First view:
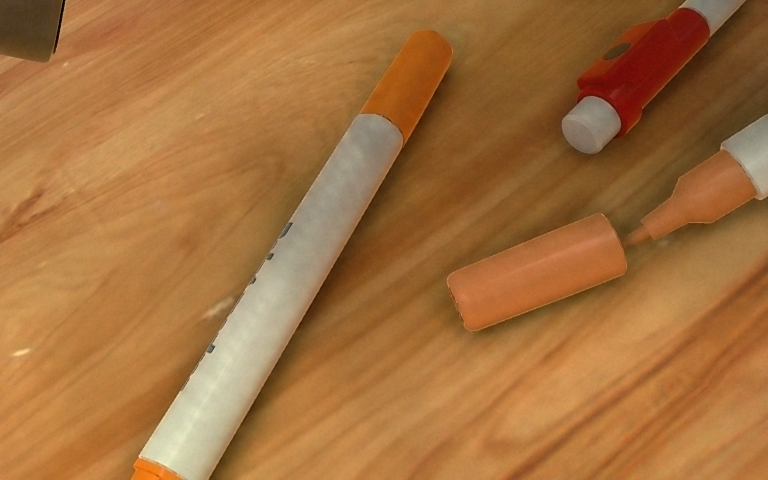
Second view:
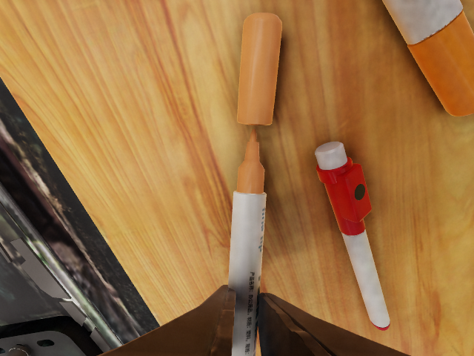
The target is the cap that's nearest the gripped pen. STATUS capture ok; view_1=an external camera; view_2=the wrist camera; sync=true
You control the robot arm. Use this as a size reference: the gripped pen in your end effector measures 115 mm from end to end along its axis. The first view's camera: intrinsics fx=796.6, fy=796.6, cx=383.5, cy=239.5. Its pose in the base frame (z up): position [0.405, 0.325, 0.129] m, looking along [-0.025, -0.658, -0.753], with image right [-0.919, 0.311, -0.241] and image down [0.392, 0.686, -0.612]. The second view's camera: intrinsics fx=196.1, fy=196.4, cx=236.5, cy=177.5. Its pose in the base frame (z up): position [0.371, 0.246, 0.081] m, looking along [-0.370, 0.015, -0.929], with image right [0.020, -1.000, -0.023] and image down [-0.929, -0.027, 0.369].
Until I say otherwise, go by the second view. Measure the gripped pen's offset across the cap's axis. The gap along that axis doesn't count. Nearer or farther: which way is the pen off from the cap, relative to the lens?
Farther
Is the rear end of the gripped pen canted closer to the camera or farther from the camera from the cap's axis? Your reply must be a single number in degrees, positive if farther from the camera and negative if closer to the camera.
-19
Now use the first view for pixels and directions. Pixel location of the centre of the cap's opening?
(611, 243)
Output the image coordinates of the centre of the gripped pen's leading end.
(623, 245)
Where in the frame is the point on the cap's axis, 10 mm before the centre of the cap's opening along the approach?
(661, 223)
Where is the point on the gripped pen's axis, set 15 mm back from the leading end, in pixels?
(695, 200)
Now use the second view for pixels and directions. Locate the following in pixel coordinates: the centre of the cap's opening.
(254, 123)
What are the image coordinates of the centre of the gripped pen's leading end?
(253, 129)
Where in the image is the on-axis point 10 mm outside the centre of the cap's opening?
(252, 150)
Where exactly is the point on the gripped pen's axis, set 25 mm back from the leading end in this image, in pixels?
(249, 194)
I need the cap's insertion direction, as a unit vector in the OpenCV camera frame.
[0.06, -0.93, -0.37]
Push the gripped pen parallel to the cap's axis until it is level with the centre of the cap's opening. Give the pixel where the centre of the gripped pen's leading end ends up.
(254, 122)
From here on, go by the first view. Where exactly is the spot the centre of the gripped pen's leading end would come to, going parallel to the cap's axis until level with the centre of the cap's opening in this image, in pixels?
(611, 249)
